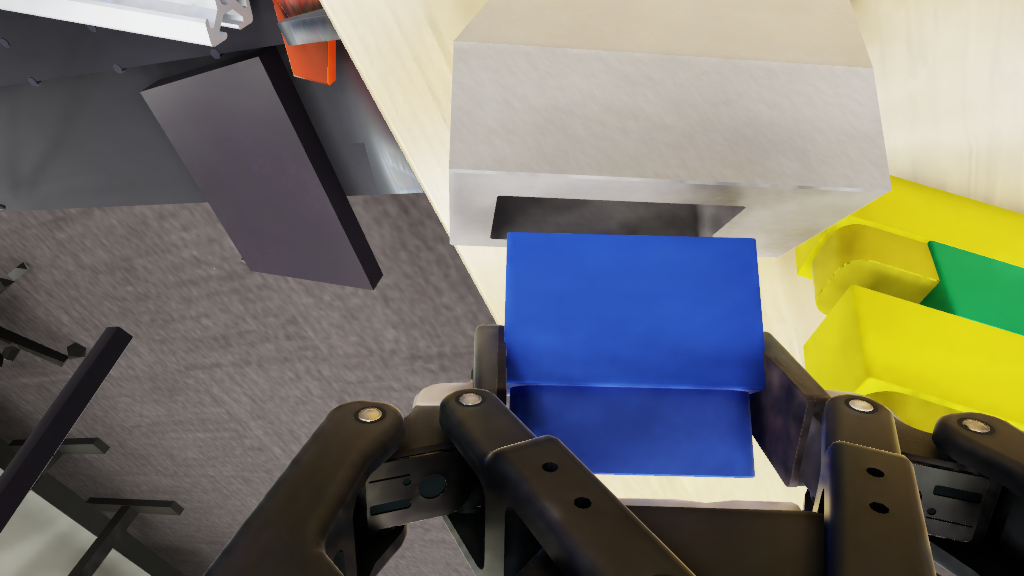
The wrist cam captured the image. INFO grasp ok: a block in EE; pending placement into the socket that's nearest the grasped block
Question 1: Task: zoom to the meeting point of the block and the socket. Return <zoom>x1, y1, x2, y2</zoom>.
<zoom>330, 80, 780, 530</zoom>
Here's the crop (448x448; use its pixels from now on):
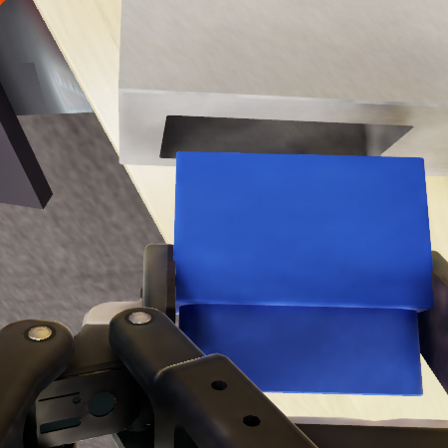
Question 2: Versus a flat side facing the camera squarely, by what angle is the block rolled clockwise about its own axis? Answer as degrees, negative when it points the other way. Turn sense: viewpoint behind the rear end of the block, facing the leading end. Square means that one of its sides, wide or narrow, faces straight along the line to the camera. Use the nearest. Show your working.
Across its leading end, its midline runs from [176, 170] to [403, 176]
Square to the camera, that would run from [177, 177] to [409, 169]
So it's rolled about 10° clockwise
Answer: 10
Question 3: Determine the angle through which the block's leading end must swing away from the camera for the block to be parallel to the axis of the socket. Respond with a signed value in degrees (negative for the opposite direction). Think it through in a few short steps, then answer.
If it were straight, the block would be seen about 73° from end-on
It's seen about 72° from end-on
Its rear end leans 73 - 72 = 1° nearer to the camera, so its leading end points further from the camera
Answer: -1
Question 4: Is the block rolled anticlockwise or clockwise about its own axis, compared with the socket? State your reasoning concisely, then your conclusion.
Across its leading end, its midline runs from [176, 170] to [403, 176]
Matched to the socket, that would run from [176, 167] to [400, 179]
So it's rolled about 5° anticlockwise
Answer: Anticlockwise
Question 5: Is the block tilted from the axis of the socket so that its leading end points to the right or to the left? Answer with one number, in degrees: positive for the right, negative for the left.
1
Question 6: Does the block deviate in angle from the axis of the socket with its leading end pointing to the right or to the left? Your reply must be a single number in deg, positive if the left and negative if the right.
-1
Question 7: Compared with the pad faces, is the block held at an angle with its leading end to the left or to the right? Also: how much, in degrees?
0 deg
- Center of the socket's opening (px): [277, 143]
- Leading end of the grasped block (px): [290, 173]
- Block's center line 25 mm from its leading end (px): [292, 262]
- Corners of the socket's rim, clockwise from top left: [166, 114], [415, 125], [367, 166], [159, 158]
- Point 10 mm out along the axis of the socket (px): [278, 176]
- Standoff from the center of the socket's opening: 10.0 mm
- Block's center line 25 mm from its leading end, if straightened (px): [293, 262]
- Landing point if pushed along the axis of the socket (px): [288, 139]
